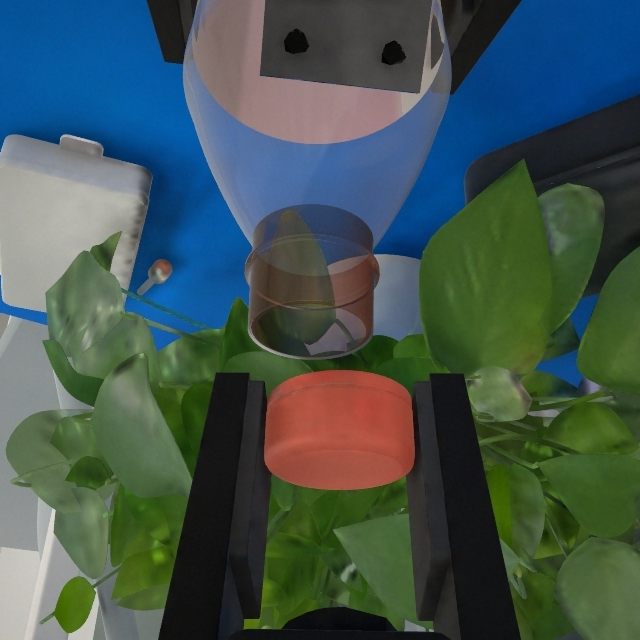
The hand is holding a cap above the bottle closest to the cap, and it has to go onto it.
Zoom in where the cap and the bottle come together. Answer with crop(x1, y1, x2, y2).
crop(120, 210, 450, 540)
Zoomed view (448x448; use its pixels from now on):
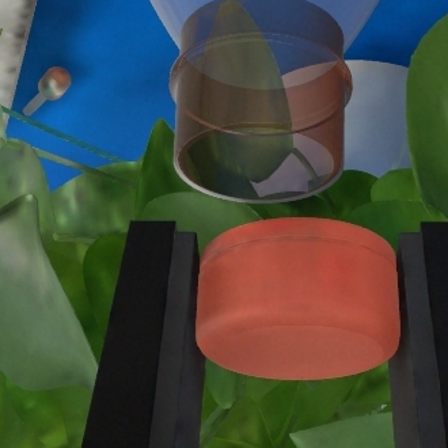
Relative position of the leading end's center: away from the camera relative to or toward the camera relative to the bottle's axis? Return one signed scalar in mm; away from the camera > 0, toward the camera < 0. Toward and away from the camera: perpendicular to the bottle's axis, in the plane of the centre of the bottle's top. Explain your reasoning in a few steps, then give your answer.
Leading end at (297,258), bottle at (258,166)
Gap along the axis ≈ 10.4 mm
Pushed straight on, it lands at (298,197)
Its miss has a component of 30.7 px away from the camera
Scale that way ≈ 3.04 px/mm
Offset = 30.7 / 3.04 = 10.1 mm
Final answer: 10.1
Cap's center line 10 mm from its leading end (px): (298,321)
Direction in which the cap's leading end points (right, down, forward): [0.01, -0.86, 0.51]
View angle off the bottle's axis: 61°
